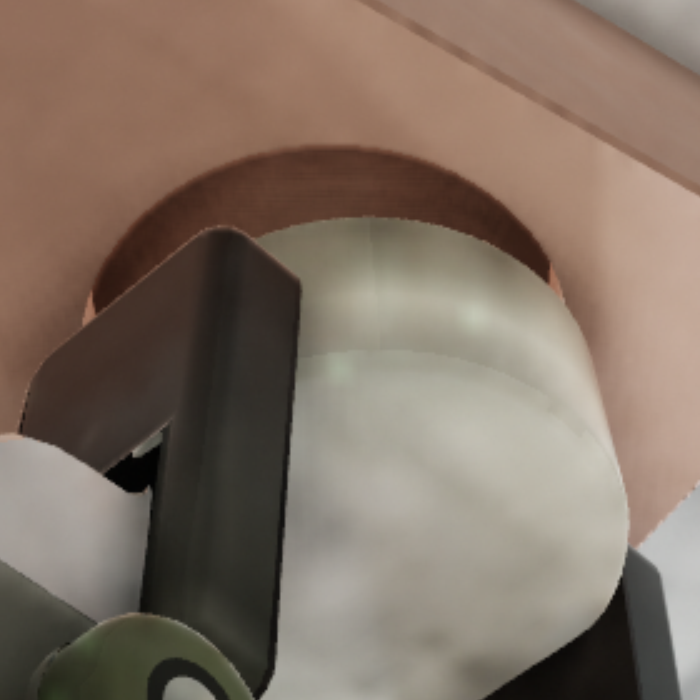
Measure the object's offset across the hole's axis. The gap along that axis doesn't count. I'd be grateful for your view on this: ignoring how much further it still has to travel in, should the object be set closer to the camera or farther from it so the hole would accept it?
closer
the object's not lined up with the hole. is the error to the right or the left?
to the right
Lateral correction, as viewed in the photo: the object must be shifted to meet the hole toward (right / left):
Left
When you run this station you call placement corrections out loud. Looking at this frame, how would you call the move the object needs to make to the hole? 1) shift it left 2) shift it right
1
